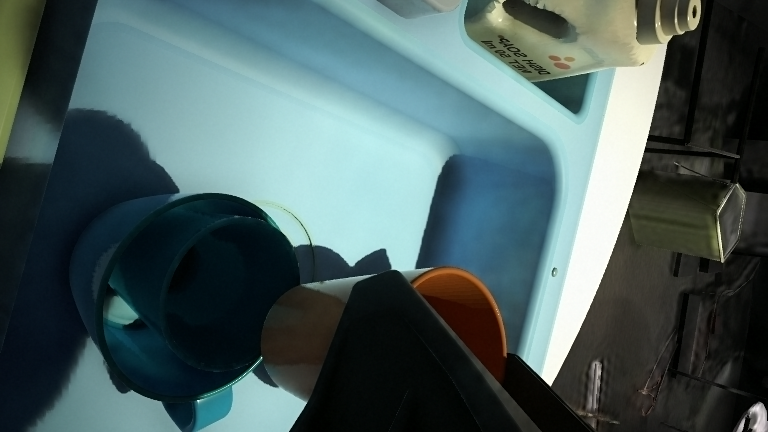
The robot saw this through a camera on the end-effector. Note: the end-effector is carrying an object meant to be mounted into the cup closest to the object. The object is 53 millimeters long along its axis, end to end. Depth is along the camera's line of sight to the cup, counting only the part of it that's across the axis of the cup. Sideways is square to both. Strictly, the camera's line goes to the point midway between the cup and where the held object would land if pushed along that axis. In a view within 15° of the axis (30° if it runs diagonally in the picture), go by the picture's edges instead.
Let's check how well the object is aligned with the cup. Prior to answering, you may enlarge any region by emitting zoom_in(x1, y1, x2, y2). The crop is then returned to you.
zoom_in(80, 32, 480, 432)
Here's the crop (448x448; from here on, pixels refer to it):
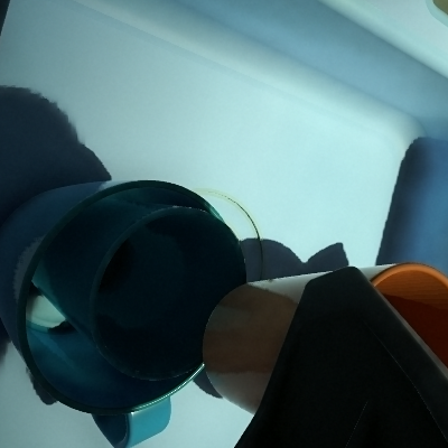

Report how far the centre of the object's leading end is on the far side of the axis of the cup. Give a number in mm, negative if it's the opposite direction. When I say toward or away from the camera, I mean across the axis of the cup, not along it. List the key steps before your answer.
Leading end at [254, 342], cup at [176, 294]
Gap along the axis ≈ 6.4 mm
Pushed straight in, it lands at [238, 335]
Its miss has a component of 73.9 px away from the camera
Scale that way ≈ 3.21 px/mm
Offset = 73.9 / 3.21 = 23.0 mm
So: 23.0

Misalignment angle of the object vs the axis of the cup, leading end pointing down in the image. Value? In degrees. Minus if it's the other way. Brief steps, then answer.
Leading end at [254, 342]
10 mm back along its center line: [278, 347]
If it were straight, that would be at [280, 355]
The difference has a component of 6.9 px up in the image
At about 4.33 px/mm, that's 6.9 / 4.33 = 1.6 mm
Its back end leans asin(1.6 / 10) = 9° that way, so its leading end points down in the image
So: 9

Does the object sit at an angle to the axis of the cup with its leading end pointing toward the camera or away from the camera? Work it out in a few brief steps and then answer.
If it were straight, the object would be seen about 43° from end-on
It's seen about 35° from end-on
Its back end leans 43 - 35 = 8° toward the camera, so its leading end points away from the camera
So: away
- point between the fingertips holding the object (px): [402, 320]
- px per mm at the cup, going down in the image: 4.4
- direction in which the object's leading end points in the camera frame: [-0.67, 0.05, 0.74]
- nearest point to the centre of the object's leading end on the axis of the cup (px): [191, 301]
